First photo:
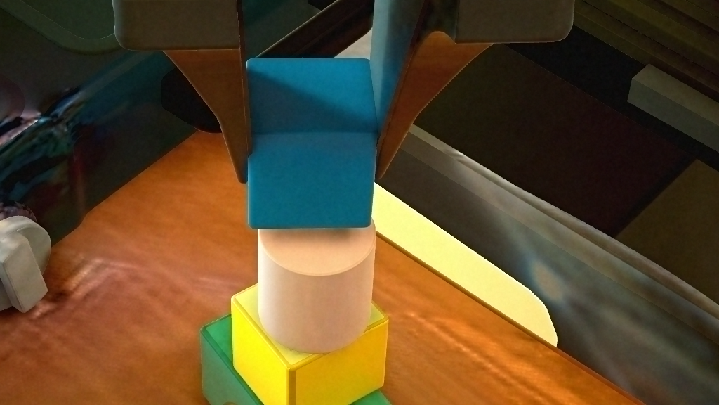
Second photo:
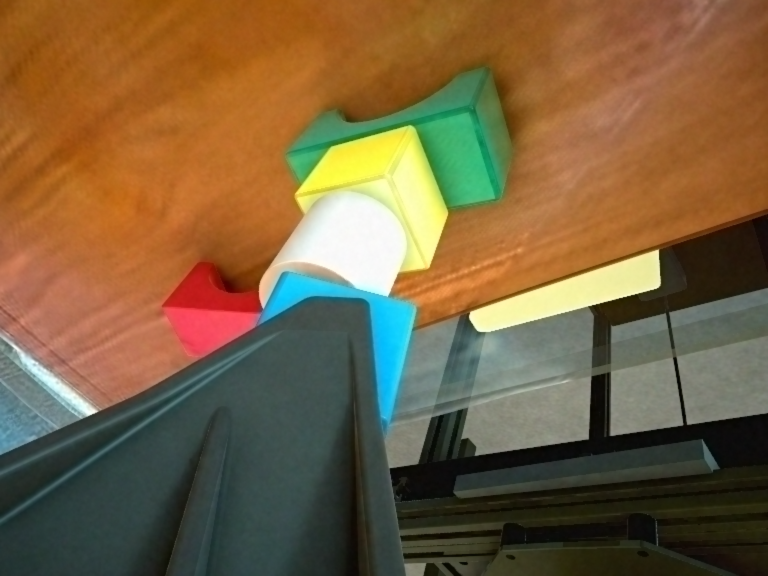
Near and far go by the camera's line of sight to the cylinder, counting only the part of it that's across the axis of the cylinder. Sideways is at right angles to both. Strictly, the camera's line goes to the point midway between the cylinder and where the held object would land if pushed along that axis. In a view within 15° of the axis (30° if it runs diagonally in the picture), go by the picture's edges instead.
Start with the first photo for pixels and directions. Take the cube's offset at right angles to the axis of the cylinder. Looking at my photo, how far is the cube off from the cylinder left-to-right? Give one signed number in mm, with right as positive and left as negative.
-3 mm

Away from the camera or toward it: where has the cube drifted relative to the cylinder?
Away from it

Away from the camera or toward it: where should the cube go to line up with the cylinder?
Toward it

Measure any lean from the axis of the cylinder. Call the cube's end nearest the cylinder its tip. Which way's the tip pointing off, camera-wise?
Toward the camera.

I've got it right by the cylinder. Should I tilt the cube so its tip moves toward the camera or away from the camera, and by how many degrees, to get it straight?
Tip away from the camera, 5°

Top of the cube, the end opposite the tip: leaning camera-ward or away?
Away
